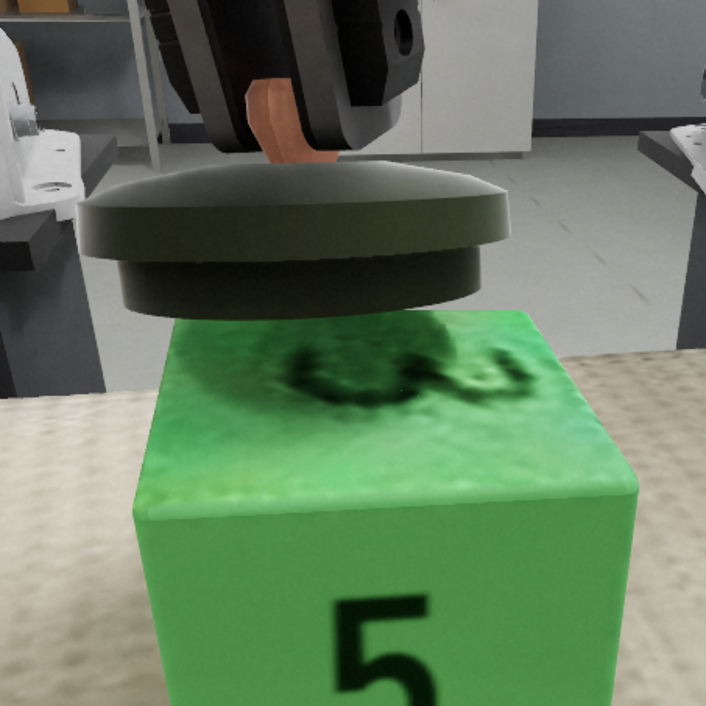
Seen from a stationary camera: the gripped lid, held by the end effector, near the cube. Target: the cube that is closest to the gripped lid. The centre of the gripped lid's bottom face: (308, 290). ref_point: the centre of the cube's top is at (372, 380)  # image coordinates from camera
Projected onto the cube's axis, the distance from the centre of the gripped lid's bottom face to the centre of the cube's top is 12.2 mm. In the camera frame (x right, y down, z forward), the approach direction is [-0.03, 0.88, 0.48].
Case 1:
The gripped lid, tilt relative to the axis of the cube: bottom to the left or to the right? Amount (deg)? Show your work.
Bottom at (308, 290)
30 mm back along its center line: (293, 95)
If it were straight, that would be at (294, 98)
The difference has a component of 2.9 px to the left
At about 6.82 px/mm, that's 2.9 / 6.82 = 0.4 mm
Its top leans asin(0.4 / 30) = 1° that way, so its bottom points to the right
Final answer: Right, 1°
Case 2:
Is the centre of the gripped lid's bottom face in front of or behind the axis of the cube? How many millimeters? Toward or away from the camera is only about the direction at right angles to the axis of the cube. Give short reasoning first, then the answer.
Bottom at (308, 290), cube at (372, 380)
Gap along the axis ≈ 12.2 mm
Pushed straight on, it lands at (313, 358)
Its miss has a component of 24.8 px away from the viewer
Scale that way ≈ 2.66 px/mm
Offset = 24.8 / 2.66 = 9.3 mm
Final answer: Behind, 9.3 mm
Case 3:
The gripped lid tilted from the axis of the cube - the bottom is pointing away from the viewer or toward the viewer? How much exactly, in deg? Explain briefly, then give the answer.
If it were straight, the gripped lid would be seen about 69° from end-on
It's seen about 82° from end-on
Its top leans 82 - 69 = 13° away from the viewer, so its bottom points toward the viewer
Final answer: Toward, 13°
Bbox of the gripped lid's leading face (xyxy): [122, 269, 480, 320]
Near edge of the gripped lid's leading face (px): (302, 318)
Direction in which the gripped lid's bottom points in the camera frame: [0.02, 0.96, 0.27]
